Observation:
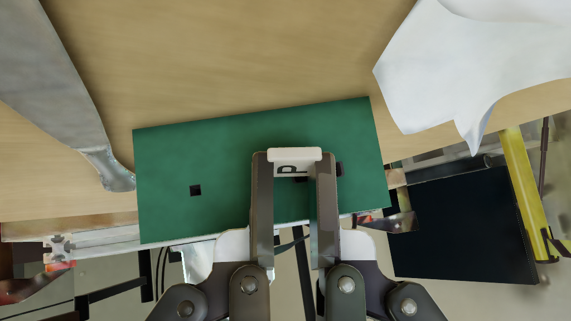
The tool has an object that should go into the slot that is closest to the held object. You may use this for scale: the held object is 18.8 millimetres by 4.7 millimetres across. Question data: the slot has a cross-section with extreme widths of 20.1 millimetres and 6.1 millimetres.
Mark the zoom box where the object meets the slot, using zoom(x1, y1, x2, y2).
zoom(200, 90, 380, 270)
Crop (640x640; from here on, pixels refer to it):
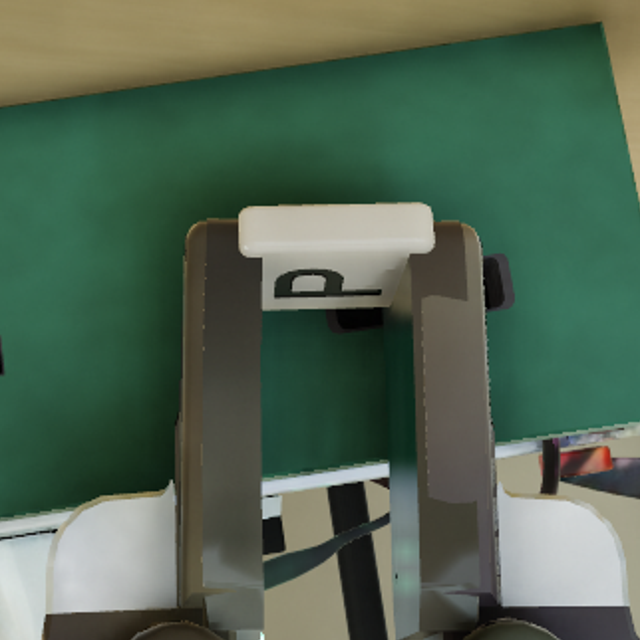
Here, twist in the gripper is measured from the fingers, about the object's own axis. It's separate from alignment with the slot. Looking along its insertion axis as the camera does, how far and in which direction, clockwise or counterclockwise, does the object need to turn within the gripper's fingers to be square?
It needs to turn 2° clockwise in the fingers.
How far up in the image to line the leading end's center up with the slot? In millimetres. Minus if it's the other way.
+1.8
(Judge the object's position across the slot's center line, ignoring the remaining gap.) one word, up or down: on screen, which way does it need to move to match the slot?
up
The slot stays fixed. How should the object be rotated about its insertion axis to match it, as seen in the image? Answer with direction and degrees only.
counterclockwise 6 degrees
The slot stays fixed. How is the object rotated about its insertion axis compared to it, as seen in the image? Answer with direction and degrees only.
clockwise 6 degrees
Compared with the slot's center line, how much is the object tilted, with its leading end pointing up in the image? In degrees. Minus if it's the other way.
-10
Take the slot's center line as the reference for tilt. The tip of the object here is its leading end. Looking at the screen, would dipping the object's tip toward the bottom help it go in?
No
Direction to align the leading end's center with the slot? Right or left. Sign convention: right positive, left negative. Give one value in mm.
+11.5
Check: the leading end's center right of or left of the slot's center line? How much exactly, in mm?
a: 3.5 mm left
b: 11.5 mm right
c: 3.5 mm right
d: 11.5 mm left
d
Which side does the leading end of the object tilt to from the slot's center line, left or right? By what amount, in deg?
3° left
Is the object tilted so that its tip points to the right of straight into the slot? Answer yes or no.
no
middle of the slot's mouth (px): x=418, y=293
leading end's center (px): x=323, y=290
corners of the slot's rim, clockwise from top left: x=331, y=281, x=497, y=256, x=506, y=306, x=338, y=331
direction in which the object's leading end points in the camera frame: [-0.06, 0.36, 0.93]
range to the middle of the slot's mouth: 15.5 cm
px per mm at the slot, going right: 8.4
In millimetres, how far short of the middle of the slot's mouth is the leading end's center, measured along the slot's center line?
Can't tell exactly when looking along the axis: probably 0 to 17 mm. A look from the side would help.
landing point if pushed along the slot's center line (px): x=321, y=308
